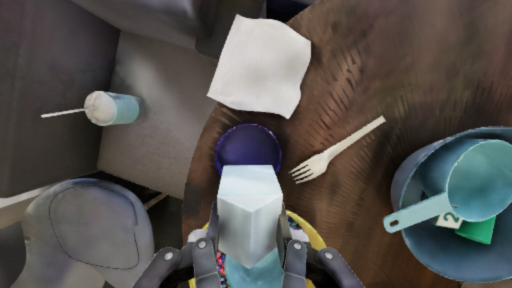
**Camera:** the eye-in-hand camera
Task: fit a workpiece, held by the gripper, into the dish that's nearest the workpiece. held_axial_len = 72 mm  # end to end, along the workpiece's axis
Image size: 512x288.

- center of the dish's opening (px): [247, 157]
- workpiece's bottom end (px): [247, 187]
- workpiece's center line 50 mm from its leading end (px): [250, 220]
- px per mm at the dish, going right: 0.7
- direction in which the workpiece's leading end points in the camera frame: [-0.10, -0.33, 0.94]
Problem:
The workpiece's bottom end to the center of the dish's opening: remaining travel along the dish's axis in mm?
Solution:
Unclear from nearly end-on: about 54 to 82 mm. A look from the side would settle it.
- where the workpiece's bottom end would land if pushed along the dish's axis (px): [252, 169]
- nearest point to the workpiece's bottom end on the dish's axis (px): [240, 171]
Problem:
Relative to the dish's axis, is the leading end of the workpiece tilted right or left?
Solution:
left
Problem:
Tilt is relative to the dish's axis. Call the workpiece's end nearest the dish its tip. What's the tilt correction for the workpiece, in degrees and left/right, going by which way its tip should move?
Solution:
9.1° right
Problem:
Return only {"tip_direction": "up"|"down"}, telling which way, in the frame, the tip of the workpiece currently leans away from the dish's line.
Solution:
{"tip_direction": "up"}
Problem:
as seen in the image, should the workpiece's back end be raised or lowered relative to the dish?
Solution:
it should be raised.
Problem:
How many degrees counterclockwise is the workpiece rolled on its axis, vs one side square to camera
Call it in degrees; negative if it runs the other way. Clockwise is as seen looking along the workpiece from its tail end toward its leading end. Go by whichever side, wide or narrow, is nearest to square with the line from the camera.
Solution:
-6.7
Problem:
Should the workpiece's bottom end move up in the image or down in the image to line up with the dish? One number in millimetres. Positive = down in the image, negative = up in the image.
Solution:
-16.8
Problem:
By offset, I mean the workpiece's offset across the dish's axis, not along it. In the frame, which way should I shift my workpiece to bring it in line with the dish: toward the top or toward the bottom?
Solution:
top
